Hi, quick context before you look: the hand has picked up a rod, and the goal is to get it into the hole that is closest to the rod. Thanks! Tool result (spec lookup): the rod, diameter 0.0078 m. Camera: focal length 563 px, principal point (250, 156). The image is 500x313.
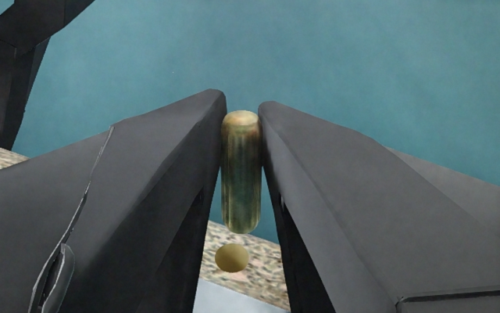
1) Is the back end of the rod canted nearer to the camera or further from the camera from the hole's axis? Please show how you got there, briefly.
Leading end at (241, 225)
20 mm back along its center line: (241, 139)
If it were straight, that would be at (243, 158)
The difference has a component of 21.4 px further from the camera
At about 4.02 px/mm, that's 21.4 / 4.02 = 5.3 mm
Its back end leans asin(5.3 / 20) = 15° that way, so its leading end points nearer to the camera
So: further
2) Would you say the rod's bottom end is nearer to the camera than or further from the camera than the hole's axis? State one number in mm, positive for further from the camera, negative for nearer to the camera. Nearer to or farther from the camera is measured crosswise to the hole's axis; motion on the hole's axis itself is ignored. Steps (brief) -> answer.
Leading end at (241, 225), hole at (231, 258)
Gap along the axis ≈ 19.6 mm
Pushed straight in, it lands at (239, 276)
Its miss has a component of 18.3 px nearer to the camera
Scale that way ≈ 3.76 px/mm
Offset = 18.3 / 3.76 = 4.9 mm
So: -4.9
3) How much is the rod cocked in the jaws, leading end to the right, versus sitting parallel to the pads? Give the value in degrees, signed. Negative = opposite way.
0
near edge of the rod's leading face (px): (240, 237)
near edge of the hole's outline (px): (231, 273)
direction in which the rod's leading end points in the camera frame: [-0.01, 0.85, 0.53]
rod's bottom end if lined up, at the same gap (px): (232, 206)
